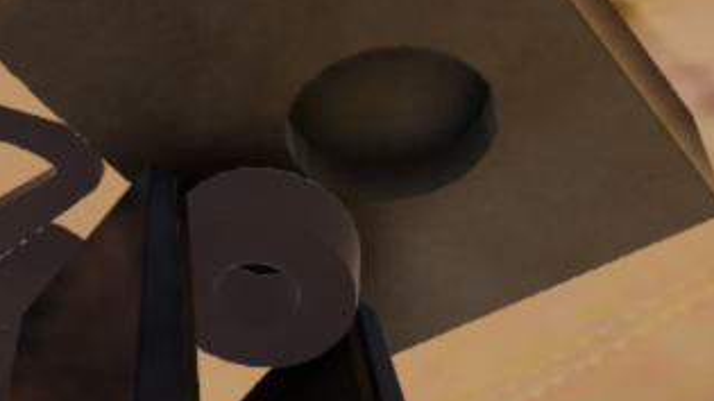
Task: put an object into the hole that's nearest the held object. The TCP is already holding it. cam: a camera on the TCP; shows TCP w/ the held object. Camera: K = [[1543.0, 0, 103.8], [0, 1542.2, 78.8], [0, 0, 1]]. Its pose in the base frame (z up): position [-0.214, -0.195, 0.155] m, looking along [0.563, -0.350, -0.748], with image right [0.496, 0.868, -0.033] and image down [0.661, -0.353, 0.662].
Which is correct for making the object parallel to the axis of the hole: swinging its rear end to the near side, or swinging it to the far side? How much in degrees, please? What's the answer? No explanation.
Far side, 7.6°

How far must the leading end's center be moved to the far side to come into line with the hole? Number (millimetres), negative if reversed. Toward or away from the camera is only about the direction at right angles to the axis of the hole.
-14

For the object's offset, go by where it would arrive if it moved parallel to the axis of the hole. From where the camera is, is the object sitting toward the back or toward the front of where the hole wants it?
back

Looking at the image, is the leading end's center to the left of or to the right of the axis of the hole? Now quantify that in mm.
Left, 16 mm

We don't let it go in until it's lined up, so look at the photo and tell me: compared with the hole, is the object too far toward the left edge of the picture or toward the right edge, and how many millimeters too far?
Toward the left edge, 16 mm

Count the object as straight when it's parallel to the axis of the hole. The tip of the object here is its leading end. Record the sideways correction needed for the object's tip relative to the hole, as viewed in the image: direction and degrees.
Left, 6.2°

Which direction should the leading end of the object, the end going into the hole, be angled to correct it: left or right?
left

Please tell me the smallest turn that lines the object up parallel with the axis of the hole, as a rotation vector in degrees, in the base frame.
[-3, 9, 0]

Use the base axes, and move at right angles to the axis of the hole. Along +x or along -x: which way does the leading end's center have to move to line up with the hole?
-x

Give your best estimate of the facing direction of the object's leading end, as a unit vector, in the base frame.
[0.16, 0.06, -0.99]

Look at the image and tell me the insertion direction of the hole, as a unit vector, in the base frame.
[0.00, 0.00, -1.00]

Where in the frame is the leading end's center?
(263, 241)

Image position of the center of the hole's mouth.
(391, 126)

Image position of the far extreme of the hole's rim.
(395, 200)

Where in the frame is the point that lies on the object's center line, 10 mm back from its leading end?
(256, 298)

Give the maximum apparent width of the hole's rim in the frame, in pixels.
216 px

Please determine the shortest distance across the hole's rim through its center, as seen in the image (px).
153 px

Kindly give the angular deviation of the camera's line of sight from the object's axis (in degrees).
40.8°

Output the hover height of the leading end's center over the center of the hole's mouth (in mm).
3 mm

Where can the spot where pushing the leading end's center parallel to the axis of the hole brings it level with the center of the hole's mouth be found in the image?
(262, 220)

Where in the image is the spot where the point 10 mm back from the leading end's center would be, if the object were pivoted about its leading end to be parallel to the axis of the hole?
(267, 305)
